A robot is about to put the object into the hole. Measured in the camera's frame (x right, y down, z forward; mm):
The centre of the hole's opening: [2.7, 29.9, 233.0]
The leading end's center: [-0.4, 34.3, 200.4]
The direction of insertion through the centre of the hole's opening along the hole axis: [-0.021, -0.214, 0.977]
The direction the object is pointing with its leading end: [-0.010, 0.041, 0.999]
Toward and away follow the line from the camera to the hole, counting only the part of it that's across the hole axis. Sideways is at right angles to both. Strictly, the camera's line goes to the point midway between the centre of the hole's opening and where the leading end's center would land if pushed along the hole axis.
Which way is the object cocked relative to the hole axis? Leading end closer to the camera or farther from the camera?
farther
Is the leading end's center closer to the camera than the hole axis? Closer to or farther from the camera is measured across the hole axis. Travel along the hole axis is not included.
yes
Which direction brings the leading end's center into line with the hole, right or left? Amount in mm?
right, 3.6 mm
